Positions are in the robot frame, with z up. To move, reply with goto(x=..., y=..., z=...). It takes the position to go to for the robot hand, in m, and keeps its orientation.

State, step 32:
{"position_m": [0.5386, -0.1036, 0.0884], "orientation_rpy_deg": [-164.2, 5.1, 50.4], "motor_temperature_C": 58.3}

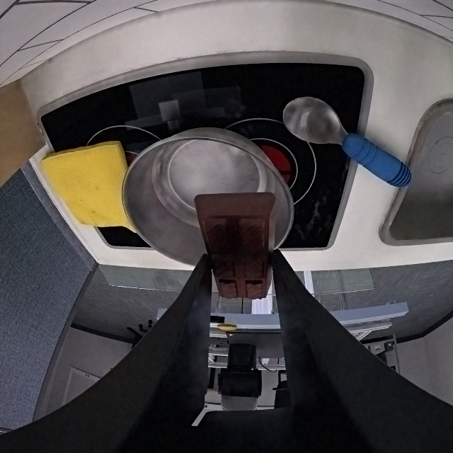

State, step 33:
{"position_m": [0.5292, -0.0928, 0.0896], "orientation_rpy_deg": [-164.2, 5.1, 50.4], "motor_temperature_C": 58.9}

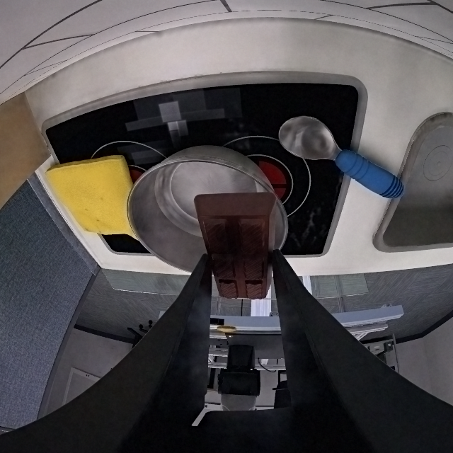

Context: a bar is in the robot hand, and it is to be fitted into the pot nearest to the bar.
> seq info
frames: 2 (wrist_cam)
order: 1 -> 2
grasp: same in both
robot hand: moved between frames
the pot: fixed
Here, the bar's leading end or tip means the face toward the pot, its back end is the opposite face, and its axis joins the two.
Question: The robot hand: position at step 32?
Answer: [0.5386, -0.1036, 0.0884]
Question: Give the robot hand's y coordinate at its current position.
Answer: -0.0928 m
